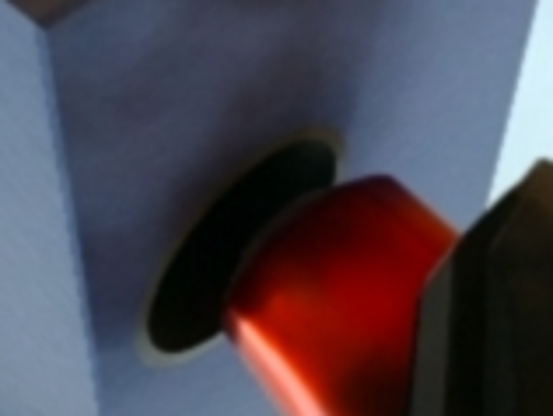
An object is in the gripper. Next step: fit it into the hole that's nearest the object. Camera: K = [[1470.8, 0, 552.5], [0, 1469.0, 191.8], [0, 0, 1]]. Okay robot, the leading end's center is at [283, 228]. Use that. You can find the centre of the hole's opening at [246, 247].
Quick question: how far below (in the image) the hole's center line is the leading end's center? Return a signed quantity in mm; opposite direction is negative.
-3.9
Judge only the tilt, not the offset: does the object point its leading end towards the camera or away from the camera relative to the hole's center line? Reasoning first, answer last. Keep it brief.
Leading end at [283, 228]
10 mm back along its center line: [347, 296]
If it were straight, that would be at [355, 285]
The difference has a component of 1.6 px away from the camera
At about 2.91 px/mm, that's 1.6 / 2.91 = 0.5 mm
Its tail end leans asin(0.5 / 10) = 3° that way, so its leading end points towards the camera
Final answer: Towards
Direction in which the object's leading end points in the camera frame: [-0.69, -0.69, 0.20]
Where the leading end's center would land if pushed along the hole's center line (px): [271, 218]
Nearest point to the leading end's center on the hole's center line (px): [259, 257]
